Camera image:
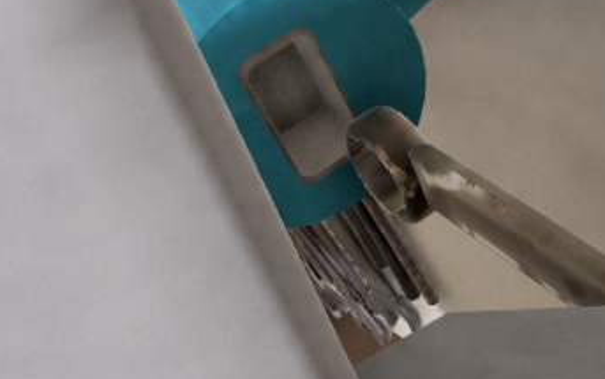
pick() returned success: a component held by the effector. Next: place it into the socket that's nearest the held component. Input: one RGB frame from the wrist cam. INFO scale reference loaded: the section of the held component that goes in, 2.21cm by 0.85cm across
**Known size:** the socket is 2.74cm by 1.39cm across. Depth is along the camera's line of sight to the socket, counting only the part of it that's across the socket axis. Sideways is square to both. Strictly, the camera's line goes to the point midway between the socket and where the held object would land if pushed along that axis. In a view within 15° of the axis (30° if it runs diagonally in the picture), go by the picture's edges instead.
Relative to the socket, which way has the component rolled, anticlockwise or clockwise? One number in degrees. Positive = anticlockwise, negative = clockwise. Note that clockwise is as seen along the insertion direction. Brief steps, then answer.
Across its leading end, its midline runs from [347, 157] to [381, 134]
Matched to the socket, that would run from [347, 159] to [381, 133]
So it's rolled about 4° clockwise
Answer: -4

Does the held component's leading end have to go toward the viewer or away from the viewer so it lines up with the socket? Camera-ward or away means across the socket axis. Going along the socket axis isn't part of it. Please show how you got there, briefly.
Leading end at [364, 145], socket at [305, 108]
Gap along the axis ≈ 2.3 mm
Pushed straight in, it lands at [359, 140]
Its miss has a component of 60.9 px away from the viewer
Scale that way ≈ 4.43 px/mm
Offset = 60.9 / 4.43 = 13.7 mm
Answer: toward

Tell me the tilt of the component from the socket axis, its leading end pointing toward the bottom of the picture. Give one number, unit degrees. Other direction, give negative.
7

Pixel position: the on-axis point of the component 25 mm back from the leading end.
[438, 193]

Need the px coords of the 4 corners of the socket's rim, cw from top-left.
[239, 71], [306, 29], [365, 141], [305, 182]

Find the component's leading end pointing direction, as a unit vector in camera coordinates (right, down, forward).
[-0.58, -0.28, 0.77]

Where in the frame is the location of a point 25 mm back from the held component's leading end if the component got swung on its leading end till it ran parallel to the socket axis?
[427, 206]

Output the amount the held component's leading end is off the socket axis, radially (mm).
14.0
